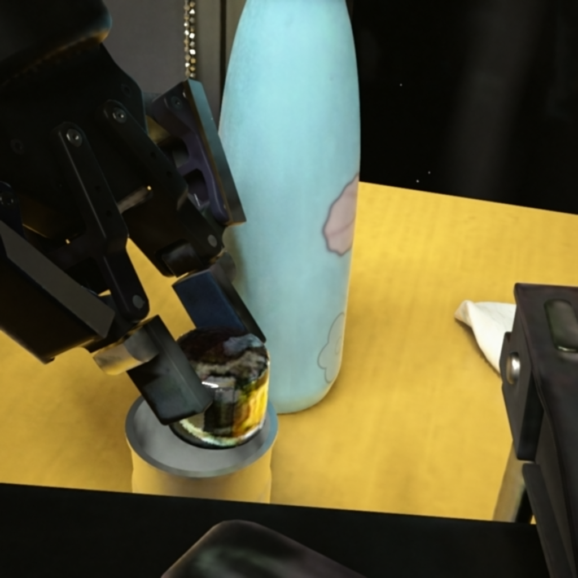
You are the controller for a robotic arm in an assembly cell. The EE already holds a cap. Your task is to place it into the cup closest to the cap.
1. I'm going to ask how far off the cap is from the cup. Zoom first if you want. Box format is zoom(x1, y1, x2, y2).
zoom(70, 278, 370, 578)
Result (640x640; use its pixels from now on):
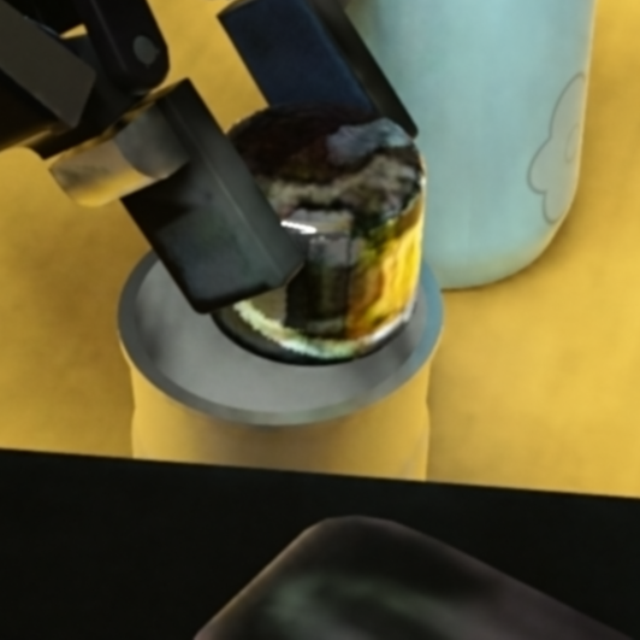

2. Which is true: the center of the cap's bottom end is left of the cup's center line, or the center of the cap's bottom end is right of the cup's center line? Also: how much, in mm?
right, 5.3 mm

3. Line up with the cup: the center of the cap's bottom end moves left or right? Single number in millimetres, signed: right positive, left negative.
-5.3

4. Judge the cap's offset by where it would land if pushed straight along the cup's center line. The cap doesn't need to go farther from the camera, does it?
No, it doesn't.
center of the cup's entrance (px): [281, 310]
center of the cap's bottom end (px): [311, 296]
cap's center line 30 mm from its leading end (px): [313, 161]
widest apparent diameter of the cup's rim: 291 px
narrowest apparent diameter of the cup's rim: 197 px
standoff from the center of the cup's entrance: 2.7 mm
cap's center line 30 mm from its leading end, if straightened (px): [312, 162]
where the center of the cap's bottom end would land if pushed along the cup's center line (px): [311, 307]
